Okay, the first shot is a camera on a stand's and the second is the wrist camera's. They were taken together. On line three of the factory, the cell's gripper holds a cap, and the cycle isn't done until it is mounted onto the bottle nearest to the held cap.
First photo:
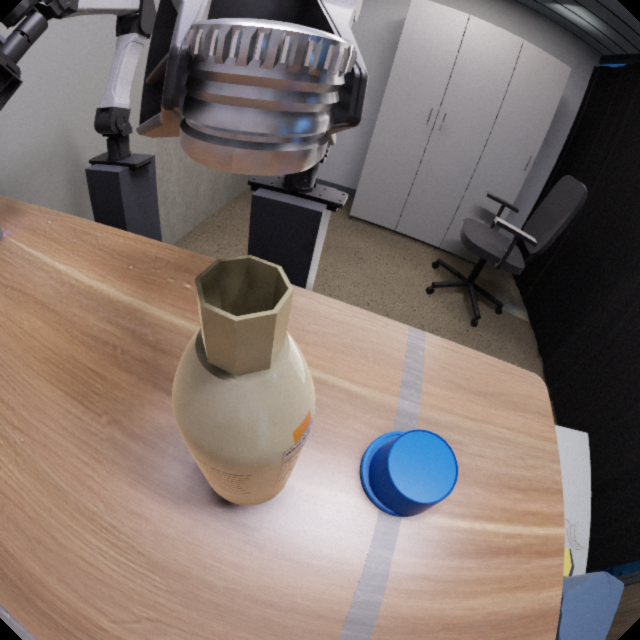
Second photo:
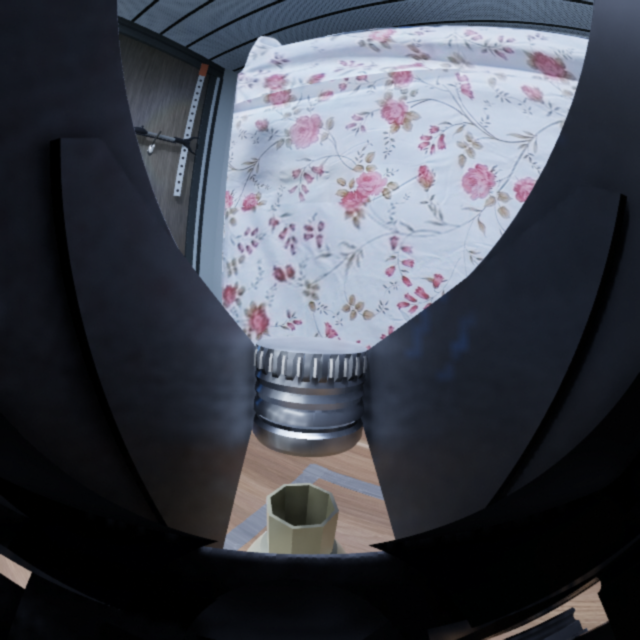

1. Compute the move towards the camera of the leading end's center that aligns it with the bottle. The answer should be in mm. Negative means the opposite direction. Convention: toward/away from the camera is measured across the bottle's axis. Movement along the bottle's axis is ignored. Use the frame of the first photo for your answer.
7.2
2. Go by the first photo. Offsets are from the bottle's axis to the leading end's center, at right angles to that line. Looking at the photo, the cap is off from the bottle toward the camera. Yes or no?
No
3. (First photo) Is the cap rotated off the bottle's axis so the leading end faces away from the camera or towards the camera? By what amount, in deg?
away, 7°
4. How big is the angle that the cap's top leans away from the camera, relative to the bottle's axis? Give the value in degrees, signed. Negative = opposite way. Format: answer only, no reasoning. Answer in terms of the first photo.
-7
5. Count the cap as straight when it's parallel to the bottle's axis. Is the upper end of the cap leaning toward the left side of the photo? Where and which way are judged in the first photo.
No
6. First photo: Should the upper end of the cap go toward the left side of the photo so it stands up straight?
Yes
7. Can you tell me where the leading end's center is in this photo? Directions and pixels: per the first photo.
[252, 145]
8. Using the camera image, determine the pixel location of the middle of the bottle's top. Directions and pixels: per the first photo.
[243, 283]
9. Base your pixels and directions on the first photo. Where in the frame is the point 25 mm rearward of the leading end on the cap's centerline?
[271, 41]
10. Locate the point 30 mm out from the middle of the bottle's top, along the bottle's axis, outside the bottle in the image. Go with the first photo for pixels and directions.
[250, 180]
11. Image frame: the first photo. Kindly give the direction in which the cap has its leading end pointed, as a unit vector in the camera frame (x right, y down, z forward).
[-0.24, 0.59, 0.77]
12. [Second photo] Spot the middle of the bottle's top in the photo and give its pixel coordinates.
[302, 504]
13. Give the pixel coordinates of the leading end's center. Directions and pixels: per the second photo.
[307, 434]
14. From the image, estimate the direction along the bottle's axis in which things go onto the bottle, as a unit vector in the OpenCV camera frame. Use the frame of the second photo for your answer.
[-0.08, 0.98, 0.17]
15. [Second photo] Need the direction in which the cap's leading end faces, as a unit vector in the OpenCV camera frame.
[-0.06, 1.00, 0.05]
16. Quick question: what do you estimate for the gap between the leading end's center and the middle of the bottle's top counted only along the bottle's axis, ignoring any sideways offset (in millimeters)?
36.1 mm
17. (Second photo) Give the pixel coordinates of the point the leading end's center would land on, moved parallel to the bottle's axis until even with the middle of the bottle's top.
[301, 517]
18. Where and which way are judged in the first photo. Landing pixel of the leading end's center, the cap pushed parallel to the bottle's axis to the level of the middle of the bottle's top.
[242, 267]
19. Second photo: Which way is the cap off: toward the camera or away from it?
Toward the camera, 7.2 mm.
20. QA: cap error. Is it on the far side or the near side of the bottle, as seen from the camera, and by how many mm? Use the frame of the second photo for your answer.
Near side, 7.2 mm
